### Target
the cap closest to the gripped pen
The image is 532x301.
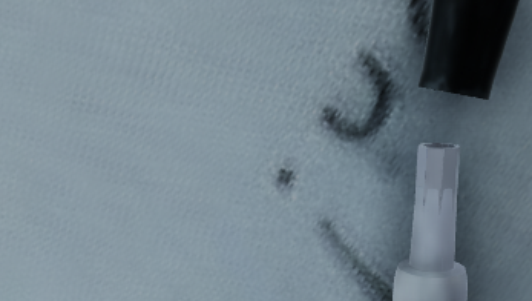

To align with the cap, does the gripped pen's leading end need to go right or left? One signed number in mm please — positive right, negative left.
0.1
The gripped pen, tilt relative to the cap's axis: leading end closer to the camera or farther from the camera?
closer
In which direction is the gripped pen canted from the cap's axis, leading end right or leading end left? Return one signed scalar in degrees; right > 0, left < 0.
-10
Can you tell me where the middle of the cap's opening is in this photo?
x=452, y=93
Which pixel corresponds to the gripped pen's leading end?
x=439, y=145
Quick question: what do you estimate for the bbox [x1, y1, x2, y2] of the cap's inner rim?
[429, 88, 476, 97]
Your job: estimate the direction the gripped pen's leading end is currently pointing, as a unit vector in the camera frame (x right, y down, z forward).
[-0.01, -0.96, -0.28]
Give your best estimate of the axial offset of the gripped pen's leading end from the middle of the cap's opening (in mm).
11.3 mm
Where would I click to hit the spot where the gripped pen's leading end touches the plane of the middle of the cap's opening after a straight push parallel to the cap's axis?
x=452, y=93
